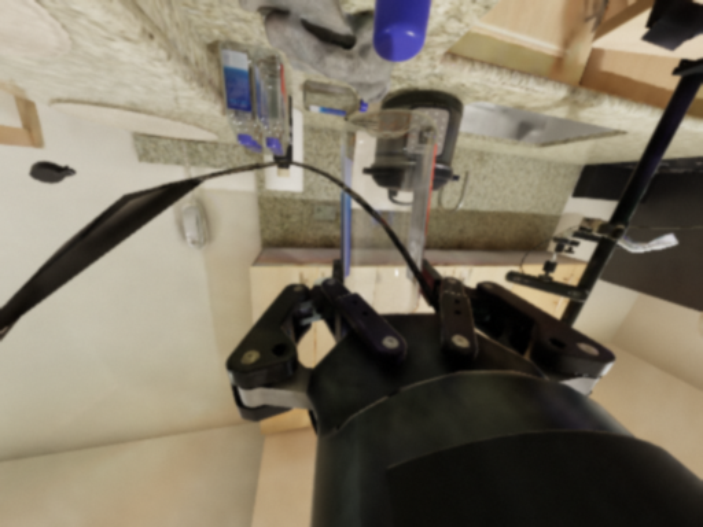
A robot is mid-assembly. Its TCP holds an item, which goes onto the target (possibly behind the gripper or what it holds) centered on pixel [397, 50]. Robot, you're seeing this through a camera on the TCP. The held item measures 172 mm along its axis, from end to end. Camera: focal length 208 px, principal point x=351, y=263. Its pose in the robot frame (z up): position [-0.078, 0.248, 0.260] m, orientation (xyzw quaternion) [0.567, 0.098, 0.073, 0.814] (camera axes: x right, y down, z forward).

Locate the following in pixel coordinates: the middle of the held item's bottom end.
x=387, y=123

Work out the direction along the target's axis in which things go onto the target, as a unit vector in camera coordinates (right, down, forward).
[0.08, -0.94, -0.34]

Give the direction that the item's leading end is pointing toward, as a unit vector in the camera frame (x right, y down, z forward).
[0.01, -0.96, -0.28]

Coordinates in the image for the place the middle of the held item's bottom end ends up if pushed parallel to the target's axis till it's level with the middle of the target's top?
x=395, y=54

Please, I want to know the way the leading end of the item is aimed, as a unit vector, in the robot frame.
[-0.05, -0.07, -1.00]

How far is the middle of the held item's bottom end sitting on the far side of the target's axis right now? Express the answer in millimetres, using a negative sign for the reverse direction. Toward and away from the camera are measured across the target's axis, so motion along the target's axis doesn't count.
4.2

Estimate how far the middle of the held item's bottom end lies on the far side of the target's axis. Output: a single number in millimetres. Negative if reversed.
4.2

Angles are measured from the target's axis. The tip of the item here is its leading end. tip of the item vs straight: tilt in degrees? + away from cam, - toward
+3°

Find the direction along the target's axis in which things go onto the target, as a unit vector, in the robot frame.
[0.00, 0.00, -1.00]

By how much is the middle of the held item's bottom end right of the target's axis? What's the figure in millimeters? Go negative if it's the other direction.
-0.9

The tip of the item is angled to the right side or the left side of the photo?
It is angled to the left side.

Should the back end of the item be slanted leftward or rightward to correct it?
It should be slanted leftward.

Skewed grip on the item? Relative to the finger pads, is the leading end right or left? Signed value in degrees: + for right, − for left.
0

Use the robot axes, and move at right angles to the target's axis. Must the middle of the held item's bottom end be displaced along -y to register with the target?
no

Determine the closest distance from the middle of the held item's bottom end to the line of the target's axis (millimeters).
4.3
